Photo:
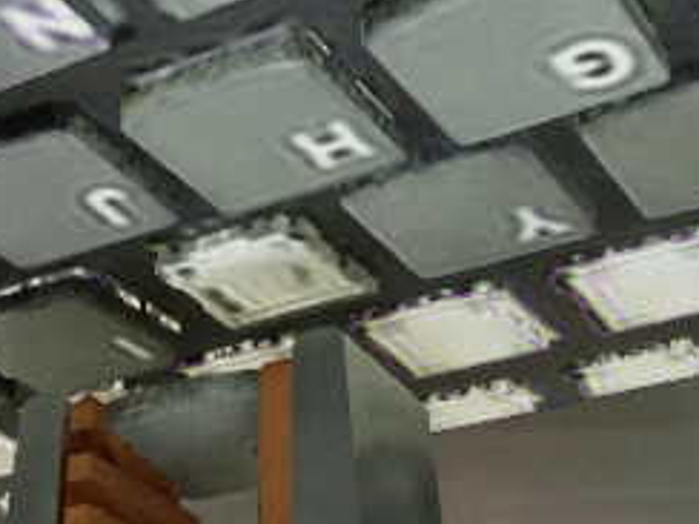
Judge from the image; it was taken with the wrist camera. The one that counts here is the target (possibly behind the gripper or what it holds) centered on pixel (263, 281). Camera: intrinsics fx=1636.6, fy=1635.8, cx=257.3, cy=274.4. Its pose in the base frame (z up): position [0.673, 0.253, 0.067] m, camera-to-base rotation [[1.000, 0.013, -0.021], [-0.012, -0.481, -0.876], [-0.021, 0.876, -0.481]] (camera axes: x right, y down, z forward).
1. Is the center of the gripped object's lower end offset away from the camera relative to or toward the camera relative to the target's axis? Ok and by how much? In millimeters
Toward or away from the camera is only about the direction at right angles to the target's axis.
toward, 0.3 mm
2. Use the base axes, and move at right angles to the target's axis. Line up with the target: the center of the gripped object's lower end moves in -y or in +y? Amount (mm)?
-y, 0.4 mm
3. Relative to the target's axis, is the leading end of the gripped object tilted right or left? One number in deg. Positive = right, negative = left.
+1
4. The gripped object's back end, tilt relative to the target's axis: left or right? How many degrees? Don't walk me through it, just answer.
left, 1°
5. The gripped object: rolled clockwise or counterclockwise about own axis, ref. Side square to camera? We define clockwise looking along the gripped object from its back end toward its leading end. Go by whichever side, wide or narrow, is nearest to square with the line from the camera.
counterclockwise
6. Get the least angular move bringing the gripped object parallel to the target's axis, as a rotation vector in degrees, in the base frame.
[4, 1, 0]
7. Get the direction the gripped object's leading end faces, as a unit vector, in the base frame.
[0.02, -0.07, -1.00]
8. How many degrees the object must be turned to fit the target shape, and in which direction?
5° counterclockwise
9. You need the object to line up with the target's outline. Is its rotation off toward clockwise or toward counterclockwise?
It's off toward clockwise.
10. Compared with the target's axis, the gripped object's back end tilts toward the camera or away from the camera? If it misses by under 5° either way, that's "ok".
ok
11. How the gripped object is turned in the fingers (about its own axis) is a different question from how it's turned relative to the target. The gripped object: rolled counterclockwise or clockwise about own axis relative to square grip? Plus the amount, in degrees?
clockwise, 1°
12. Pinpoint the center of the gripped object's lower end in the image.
[229, 424]
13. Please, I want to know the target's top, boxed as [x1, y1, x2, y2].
[145, 222, 378, 332]
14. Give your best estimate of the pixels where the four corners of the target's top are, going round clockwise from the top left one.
[145, 267], [293, 222], [378, 294], [236, 332]
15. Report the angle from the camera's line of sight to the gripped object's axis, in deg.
63°
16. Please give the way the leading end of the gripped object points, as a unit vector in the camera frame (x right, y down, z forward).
[0.04, -0.84, 0.54]
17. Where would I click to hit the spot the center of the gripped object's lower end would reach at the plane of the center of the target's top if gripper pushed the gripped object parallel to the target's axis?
[234, 278]
